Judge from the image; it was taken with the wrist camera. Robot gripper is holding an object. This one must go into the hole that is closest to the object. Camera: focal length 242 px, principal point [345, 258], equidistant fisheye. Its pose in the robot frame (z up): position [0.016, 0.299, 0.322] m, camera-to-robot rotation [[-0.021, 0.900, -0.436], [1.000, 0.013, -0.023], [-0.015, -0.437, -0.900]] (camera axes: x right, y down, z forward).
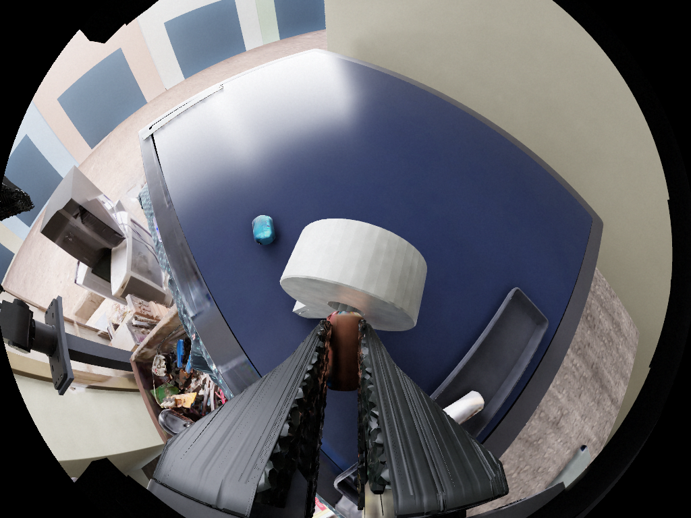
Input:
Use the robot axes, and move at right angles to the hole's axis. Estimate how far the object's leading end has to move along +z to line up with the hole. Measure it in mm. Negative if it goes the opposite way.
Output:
-1.6
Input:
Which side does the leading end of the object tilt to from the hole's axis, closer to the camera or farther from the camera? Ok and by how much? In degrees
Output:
Closer, 3°
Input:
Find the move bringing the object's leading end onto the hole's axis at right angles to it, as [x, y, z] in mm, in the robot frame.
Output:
[-0.2, -0.6, -1.6]
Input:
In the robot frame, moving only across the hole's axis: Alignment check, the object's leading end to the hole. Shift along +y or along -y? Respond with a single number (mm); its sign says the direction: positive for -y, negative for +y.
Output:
0.6
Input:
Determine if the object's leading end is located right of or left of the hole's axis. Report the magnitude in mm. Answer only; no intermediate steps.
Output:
Right, 0.5 mm
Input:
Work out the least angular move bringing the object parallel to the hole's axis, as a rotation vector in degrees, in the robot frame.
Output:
[-1, -4, -15]
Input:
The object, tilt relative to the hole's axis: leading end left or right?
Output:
Left
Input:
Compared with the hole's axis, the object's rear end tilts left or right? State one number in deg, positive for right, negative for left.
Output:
15
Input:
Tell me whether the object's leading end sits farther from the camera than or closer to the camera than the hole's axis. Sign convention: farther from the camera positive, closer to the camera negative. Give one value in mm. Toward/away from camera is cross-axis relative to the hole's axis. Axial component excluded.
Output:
-1.6
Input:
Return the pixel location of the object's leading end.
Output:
[345, 313]
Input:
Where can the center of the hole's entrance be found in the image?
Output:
[345, 309]
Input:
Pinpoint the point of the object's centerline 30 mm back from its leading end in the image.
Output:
[342, 382]
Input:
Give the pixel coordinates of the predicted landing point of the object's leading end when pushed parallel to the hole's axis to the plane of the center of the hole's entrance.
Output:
[347, 308]
